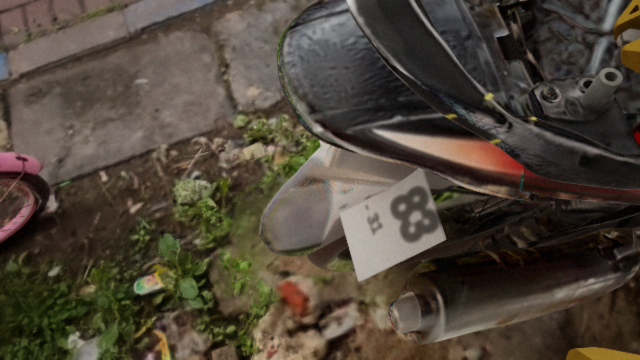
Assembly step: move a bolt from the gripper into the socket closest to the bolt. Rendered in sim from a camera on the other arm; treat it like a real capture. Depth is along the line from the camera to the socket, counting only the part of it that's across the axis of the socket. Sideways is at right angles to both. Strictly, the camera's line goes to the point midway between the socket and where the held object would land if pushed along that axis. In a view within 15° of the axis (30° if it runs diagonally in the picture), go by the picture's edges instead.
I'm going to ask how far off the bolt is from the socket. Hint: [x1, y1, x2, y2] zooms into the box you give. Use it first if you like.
[540, 0, 640, 100]
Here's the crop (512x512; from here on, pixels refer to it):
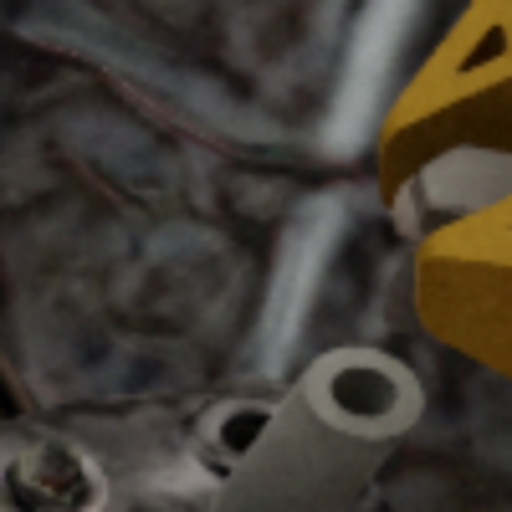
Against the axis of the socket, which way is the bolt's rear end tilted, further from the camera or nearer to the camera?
nearer
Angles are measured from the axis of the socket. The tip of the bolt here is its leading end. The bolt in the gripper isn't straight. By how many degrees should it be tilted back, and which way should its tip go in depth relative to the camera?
9°, tip toward the camera
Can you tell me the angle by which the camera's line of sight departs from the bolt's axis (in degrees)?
37
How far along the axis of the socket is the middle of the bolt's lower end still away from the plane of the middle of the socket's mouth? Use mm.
20.4 mm
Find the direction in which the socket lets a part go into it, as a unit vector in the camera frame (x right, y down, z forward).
[0.08, 0.41, 0.91]
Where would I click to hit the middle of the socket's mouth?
x=363, y=391
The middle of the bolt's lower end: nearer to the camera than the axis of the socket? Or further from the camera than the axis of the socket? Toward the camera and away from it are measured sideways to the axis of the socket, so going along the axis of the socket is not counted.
nearer
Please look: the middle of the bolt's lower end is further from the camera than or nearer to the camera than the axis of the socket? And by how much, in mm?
5.0 mm nearer
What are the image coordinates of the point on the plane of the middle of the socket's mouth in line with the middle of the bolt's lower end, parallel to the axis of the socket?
x=337, y=411
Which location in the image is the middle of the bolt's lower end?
x=411, y=315
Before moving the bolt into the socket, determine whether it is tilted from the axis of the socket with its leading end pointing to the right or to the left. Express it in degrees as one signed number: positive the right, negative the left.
8
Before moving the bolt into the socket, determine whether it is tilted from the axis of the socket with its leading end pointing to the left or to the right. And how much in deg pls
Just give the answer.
8 deg right
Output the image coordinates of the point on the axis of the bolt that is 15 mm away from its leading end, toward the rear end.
x=444, y=242
